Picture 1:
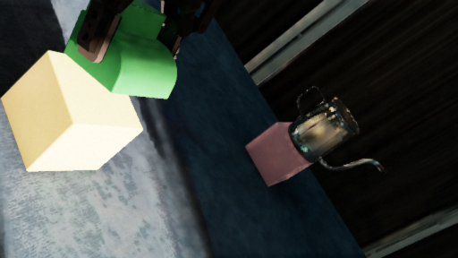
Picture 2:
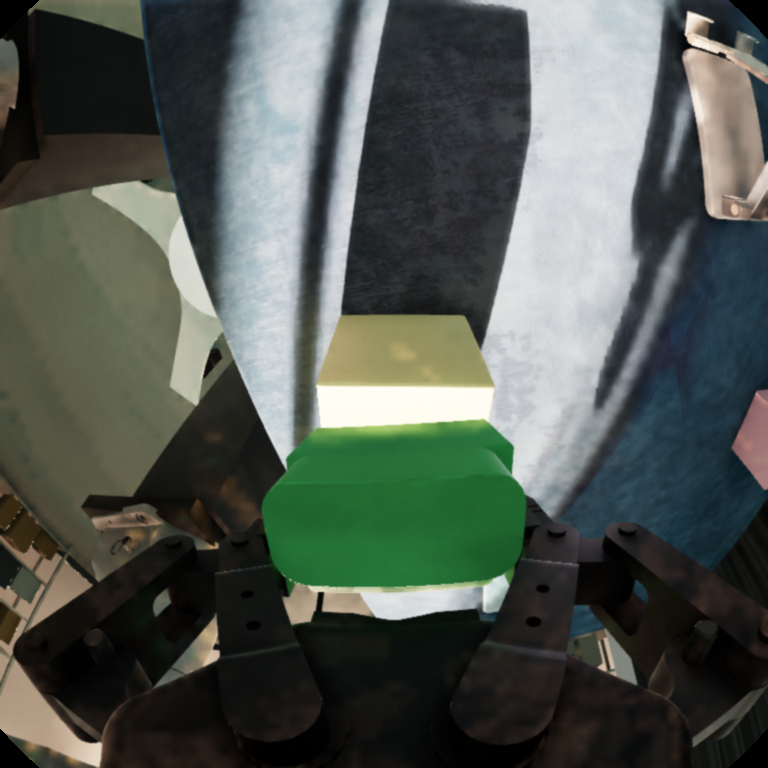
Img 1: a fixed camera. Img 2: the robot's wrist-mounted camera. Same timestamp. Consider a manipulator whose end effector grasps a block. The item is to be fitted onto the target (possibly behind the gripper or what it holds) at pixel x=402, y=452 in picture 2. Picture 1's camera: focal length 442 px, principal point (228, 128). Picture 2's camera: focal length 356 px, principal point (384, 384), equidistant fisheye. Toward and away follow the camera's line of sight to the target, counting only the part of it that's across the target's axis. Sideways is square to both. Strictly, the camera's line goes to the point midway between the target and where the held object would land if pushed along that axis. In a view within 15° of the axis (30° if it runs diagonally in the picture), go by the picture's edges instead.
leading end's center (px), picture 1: (117, 77)
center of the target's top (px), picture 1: (97, 91)
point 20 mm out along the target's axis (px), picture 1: (112, 77)
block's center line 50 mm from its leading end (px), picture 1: (144, 19)
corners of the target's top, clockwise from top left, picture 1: (45, 48), (115, 63), (144, 130), (75, 126)
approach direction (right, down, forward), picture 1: [-0.73, 0.53, 0.43]
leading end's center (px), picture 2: (400, 500)
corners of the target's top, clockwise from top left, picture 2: (310, 382), (496, 384), (471, 503), (330, 500)
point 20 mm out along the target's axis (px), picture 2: (401, 486)
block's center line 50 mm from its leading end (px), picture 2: (398, 576)
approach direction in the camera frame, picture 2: [0.05, -0.53, 0.85]
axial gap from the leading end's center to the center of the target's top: 24.5 mm
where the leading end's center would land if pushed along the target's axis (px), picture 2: (401, 457)
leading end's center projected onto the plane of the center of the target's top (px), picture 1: (98, 94)
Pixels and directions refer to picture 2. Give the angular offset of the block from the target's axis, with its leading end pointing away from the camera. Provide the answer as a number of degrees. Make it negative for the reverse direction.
25
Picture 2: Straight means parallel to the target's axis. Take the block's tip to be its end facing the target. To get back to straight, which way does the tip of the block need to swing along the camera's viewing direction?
Toward the camera
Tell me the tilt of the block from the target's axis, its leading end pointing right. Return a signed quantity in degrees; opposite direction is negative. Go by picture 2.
0
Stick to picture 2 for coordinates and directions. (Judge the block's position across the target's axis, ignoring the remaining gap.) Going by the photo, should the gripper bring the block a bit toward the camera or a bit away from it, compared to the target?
A bit toward the camera, 3.1 mm.
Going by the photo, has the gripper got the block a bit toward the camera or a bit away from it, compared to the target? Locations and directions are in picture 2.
A bit away from the camera, 3.1 mm.
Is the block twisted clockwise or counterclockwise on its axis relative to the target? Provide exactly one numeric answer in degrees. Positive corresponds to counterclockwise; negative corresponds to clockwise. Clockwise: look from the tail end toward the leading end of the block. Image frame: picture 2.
4
